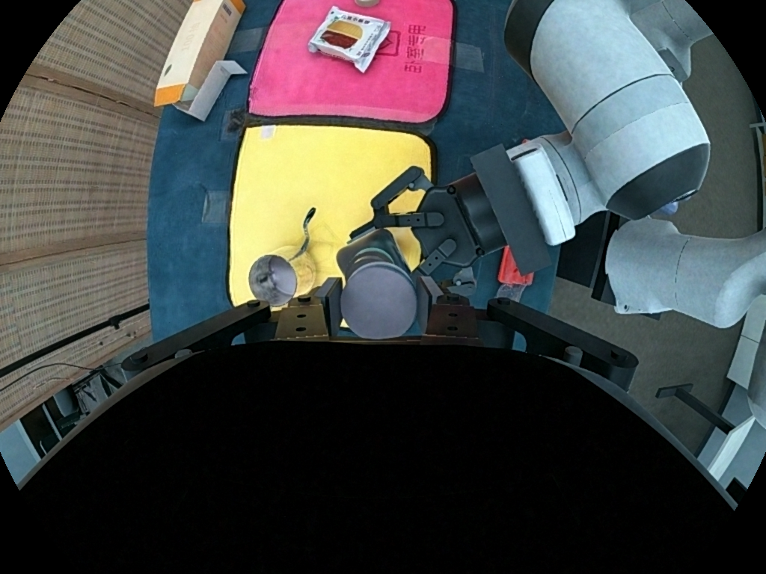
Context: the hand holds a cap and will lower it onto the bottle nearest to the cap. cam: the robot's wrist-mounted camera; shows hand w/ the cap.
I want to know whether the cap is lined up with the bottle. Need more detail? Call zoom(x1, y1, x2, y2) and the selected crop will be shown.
zoom(340, 210, 480, 350)
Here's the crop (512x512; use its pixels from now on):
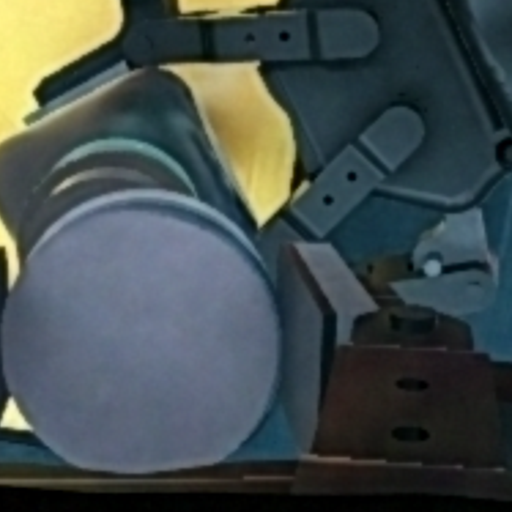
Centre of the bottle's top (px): (106, 266)
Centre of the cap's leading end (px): (144, 317)
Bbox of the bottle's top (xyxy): [18, 176, 196, 352]
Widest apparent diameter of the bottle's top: 178 px
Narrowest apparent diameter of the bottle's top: 173 px
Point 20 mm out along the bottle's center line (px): (99, 290)
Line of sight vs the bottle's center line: 11.5 degrees

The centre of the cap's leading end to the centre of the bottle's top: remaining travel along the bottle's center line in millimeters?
Can't tell exactly from nearly end-on: roughly 12 to 31 mm. A side view would help.
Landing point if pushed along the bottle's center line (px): (147, 280)
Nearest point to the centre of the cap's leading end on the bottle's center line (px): (96, 301)

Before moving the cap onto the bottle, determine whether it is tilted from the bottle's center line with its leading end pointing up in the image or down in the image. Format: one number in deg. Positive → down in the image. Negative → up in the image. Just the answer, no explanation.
1.5

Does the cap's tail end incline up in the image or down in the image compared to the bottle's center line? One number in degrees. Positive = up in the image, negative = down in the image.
1.5

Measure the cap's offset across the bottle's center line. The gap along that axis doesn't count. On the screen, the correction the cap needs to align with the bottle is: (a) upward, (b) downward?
(a) upward
